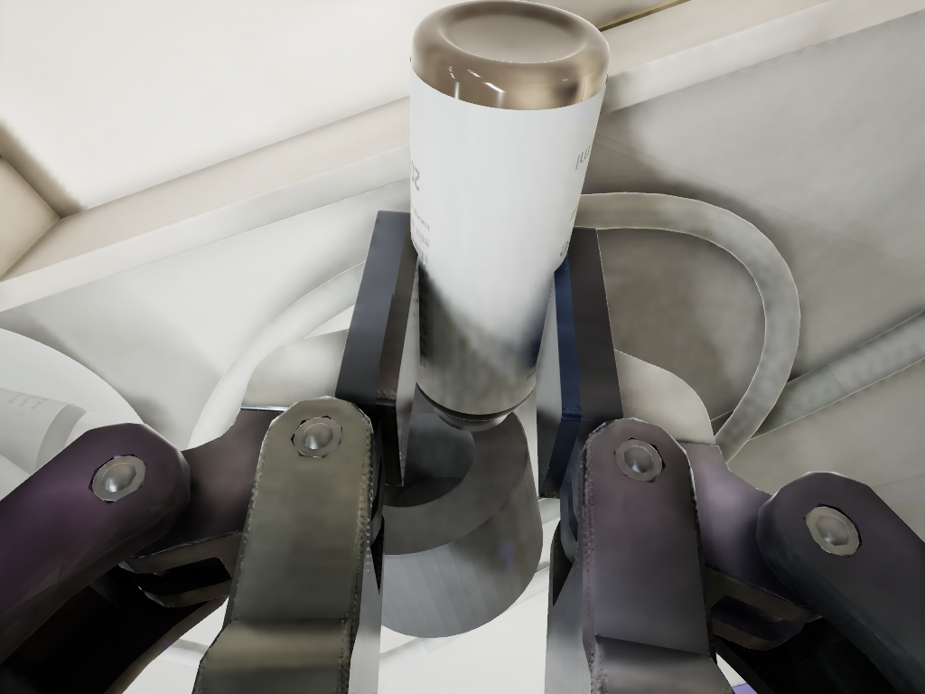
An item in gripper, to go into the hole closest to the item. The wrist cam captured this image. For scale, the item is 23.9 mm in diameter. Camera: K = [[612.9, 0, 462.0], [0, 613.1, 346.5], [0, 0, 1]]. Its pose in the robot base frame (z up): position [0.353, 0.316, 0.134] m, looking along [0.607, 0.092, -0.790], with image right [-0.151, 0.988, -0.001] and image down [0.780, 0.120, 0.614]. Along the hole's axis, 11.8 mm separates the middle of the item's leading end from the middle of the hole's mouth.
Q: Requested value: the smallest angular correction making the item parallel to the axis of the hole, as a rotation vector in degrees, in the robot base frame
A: [3, -9, 14]

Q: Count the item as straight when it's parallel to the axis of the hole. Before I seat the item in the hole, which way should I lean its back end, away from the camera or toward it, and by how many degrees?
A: Away from the camera, by 13 degrees.

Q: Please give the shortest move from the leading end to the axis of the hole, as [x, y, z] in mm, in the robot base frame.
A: [4.8, -13.5, 2.6]

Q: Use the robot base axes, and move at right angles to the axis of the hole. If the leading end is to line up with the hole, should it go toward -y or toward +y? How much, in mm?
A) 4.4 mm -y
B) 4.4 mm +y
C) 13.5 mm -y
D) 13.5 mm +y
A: C

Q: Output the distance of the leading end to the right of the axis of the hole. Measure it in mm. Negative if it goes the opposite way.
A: +14.6

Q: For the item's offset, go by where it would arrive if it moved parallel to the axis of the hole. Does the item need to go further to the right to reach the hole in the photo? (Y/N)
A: N

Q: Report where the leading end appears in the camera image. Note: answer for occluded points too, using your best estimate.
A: [471, 398]

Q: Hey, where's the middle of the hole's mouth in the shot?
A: [414, 456]

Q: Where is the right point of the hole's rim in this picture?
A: [473, 438]

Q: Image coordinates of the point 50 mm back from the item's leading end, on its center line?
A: [495, 180]

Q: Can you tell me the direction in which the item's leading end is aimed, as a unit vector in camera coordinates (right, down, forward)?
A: [-0.06, 0.67, 0.74]

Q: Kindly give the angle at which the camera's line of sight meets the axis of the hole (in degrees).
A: 44°

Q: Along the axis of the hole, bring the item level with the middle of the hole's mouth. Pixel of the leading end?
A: [481, 438]

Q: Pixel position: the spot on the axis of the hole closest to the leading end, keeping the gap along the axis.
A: [400, 417]

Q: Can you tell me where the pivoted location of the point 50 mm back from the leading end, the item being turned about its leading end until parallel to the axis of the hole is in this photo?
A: [412, 158]

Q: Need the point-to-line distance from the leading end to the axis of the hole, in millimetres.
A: 14.6 mm
